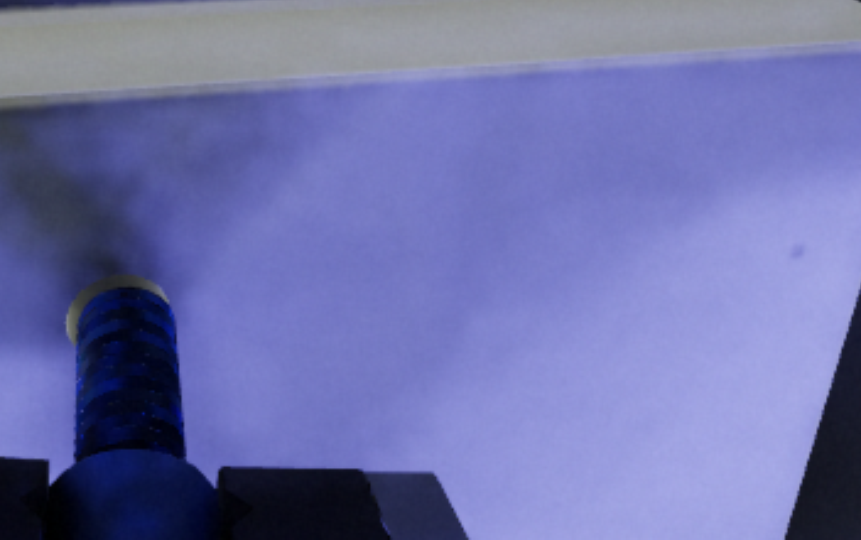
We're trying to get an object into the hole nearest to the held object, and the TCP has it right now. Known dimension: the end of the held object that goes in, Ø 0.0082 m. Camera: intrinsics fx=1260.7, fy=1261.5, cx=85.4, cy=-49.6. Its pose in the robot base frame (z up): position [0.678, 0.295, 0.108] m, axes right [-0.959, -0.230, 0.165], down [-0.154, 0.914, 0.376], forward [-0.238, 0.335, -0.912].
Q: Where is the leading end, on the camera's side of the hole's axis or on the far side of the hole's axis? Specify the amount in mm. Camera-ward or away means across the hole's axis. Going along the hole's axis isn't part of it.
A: camera's side, 2.5 mm

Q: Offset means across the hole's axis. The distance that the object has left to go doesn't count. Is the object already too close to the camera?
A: Yes

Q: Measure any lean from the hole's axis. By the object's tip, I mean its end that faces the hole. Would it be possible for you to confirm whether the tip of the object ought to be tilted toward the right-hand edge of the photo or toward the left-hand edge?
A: It ought to be tilted toward the left-hand edge.

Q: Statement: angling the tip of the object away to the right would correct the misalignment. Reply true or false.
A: false

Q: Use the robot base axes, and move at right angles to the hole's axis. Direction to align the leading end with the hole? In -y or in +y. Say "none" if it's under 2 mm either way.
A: +y

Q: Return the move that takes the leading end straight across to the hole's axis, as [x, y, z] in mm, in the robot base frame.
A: [-0.6, 2.5, 0.0]

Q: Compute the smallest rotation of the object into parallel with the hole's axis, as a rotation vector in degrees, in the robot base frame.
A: [4, -10, 0]

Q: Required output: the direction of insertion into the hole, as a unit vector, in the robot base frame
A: [0.00, 0.00, -1.00]

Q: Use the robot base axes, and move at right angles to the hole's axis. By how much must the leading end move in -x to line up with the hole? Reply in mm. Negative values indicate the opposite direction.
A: 0.6

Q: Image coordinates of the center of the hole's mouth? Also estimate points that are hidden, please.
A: [118, 318]

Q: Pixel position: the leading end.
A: [126, 321]

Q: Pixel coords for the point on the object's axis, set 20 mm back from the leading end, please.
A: [129, 514]

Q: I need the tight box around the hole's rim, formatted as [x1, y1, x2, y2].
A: [67, 276, 168, 360]

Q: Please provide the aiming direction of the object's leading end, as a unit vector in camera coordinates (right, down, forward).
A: [0.02, -0.40, 0.91]

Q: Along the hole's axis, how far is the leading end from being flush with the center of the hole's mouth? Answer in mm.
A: 3.6 mm

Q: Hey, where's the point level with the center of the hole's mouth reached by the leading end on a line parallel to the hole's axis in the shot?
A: [118, 294]
